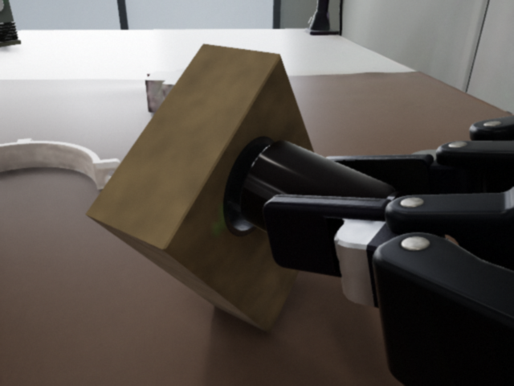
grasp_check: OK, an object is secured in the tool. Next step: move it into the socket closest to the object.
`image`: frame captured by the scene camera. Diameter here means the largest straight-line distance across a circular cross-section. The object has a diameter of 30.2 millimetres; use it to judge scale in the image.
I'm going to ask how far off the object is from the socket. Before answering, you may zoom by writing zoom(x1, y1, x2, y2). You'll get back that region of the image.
zoom(140, 70, 340, 270)
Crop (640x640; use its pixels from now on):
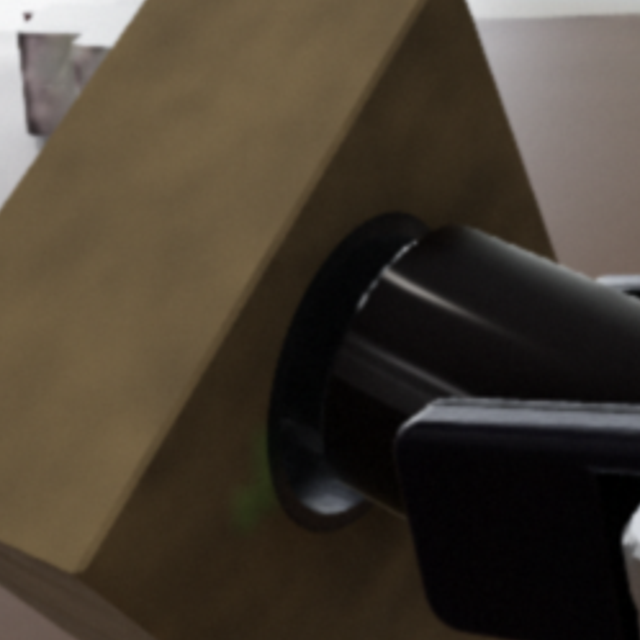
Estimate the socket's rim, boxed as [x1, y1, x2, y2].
[280, 233, 441, 513]
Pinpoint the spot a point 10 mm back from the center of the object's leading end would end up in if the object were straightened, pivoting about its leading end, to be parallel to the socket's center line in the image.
(487, 380)
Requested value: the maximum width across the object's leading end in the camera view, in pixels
286 px
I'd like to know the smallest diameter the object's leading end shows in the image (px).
129 px
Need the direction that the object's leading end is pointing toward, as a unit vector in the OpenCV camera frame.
[-0.79, -0.40, 0.46]
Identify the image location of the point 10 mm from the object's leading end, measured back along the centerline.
(483, 393)
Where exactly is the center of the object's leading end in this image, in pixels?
(405, 355)
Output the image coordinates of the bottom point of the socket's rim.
(324, 513)
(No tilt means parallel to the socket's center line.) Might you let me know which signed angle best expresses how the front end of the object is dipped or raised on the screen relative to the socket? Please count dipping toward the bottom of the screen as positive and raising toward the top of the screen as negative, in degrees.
-8°
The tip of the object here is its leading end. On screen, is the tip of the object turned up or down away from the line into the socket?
up
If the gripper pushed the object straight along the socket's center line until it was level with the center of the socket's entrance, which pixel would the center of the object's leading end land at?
(379, 347)
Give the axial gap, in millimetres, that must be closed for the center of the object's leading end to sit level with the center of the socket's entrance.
3.3 mm
